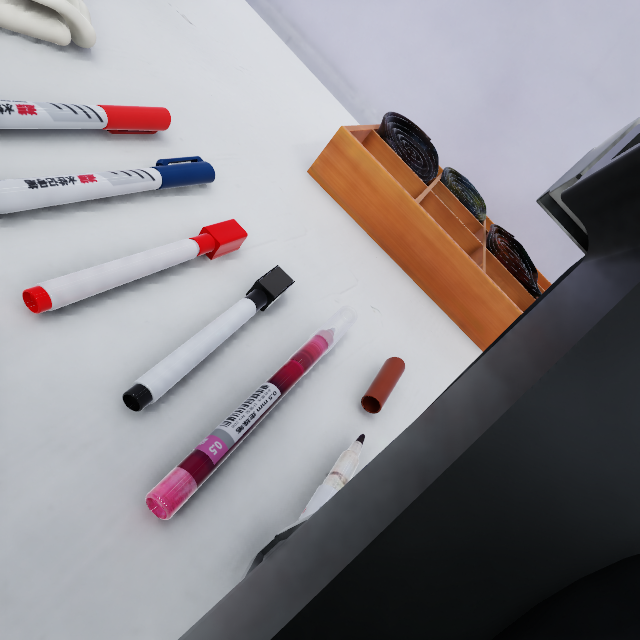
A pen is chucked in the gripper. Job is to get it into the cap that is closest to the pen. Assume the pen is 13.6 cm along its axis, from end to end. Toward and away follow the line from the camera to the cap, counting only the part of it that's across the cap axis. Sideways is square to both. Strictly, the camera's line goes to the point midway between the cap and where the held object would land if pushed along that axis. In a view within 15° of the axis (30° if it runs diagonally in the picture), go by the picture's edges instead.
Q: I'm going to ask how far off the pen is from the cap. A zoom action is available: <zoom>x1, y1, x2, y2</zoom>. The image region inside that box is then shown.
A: <zoom>310, 380, 430, 500</zoom>
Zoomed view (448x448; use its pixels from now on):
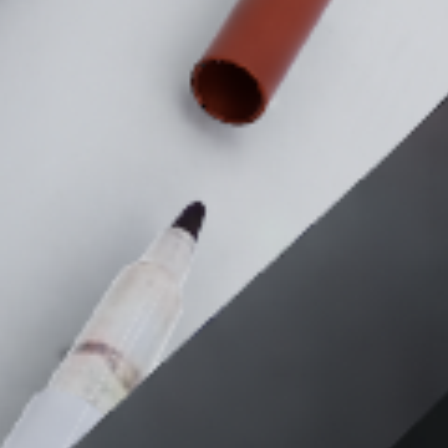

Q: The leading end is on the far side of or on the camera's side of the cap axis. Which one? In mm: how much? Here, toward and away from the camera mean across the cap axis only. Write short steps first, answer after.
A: Leading end at (200,204), cap at (227,92)
Gap along the axis ≈ 19.3 mm
Pushed straight in, it lands at (252,115)
Its miss has a component of 6.3 px away from the camera
Scale that way ≈ 5.74 px/mm
Offset = 6.3 / 5.74 = 1.1 mm
Answer: Far side, 1.1 mm

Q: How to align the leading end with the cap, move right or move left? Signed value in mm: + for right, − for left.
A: -4.3

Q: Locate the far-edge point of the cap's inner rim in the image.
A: (214,114)

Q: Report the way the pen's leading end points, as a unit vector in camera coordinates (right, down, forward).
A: [0.45, -0.38, 0.81]
